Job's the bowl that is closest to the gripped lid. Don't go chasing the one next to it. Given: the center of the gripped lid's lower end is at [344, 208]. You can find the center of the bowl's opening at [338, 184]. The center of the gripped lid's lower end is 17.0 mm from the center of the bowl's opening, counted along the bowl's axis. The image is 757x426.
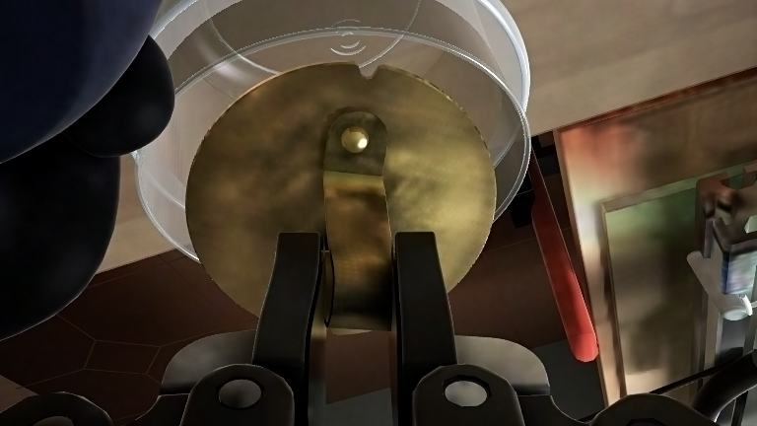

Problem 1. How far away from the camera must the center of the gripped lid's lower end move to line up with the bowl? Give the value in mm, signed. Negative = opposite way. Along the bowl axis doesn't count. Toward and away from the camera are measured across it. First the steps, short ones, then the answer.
Leading end at [344, 208], bowl at [338, 184]
Gap along the axis ≈ 17.0 mm
Pushed straight in, it lands at [335, 143]
Its miss has a component of 41.4 px toward the camera
Scale that way ≈ 3.04 px/mm
Offset = 41.4 / 3.04 = 13.6 mm
Answer: 13.6
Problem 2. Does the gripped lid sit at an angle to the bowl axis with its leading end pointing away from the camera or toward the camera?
Away
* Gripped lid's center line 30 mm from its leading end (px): [360, 297]
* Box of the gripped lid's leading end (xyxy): [186, 59, 494, 330]
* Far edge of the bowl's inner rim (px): [351, 283]
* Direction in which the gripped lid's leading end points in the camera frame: [-0.13, -0.48, 0.87]
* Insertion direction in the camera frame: [-0.13, -0.79, 0.59]
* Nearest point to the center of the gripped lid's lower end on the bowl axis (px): [347, 247]
